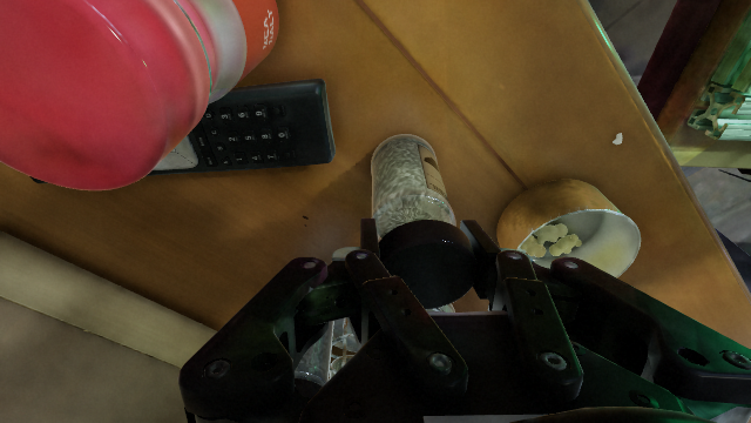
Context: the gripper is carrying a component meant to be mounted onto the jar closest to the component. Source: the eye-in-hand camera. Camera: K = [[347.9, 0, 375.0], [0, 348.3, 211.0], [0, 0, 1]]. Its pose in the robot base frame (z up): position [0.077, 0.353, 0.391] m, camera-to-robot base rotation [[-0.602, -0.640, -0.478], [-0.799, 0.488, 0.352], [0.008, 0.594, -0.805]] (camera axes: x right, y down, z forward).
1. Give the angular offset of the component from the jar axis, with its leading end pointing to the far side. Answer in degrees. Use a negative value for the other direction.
-1
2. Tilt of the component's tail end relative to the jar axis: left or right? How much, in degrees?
Right, 1°
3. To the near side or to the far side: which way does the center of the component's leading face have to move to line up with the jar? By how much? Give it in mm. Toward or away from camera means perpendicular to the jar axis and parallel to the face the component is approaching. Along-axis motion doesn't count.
Far side, 2.5 mm
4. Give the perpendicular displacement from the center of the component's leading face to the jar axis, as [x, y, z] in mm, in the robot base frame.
[-1.3, 3.2, 0.0]
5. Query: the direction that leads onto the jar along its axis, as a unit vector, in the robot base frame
[0.00, 0.00, -1.00]
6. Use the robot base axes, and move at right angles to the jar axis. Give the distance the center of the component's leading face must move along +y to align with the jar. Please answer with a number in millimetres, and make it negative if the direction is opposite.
+3.2
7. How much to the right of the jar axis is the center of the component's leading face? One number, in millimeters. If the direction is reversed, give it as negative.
+2.3
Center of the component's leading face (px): [422, 257]
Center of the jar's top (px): [413, 231]
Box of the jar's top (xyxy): [370, 196, 456, 262]
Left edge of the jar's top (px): [371, 238]
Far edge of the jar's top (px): [418, 262]
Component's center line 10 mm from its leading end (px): [425, 273]
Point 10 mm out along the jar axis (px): [415, 245]
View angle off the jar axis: 40°
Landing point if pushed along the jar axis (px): [417, 227]
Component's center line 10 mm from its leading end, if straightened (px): [424, 273]
